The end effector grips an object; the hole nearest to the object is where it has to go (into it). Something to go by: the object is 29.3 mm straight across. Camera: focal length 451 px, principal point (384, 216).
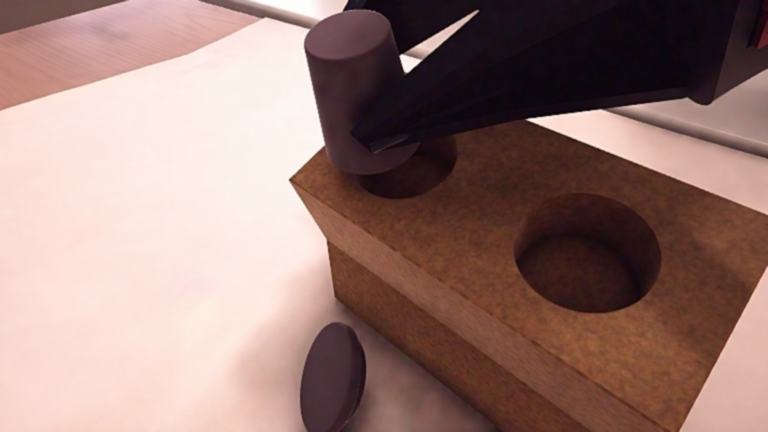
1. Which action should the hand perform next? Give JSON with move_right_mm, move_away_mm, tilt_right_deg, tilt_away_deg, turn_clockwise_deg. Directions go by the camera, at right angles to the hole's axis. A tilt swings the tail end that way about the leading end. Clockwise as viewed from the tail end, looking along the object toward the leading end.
{"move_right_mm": 7.4, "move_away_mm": -3.4, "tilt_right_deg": -4, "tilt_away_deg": -2, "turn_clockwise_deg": 0}
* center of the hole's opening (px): (403, 155)
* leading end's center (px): (373, 138)
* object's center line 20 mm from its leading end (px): (359, 83)
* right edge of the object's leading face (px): (419, 125)
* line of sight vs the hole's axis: 42°
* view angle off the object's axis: 48°
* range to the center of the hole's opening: 14.1 cm
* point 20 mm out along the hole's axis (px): (390, 107)
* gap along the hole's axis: 7.7 mm
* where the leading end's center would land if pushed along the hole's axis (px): (378, 154)
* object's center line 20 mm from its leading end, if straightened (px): (355, 86)
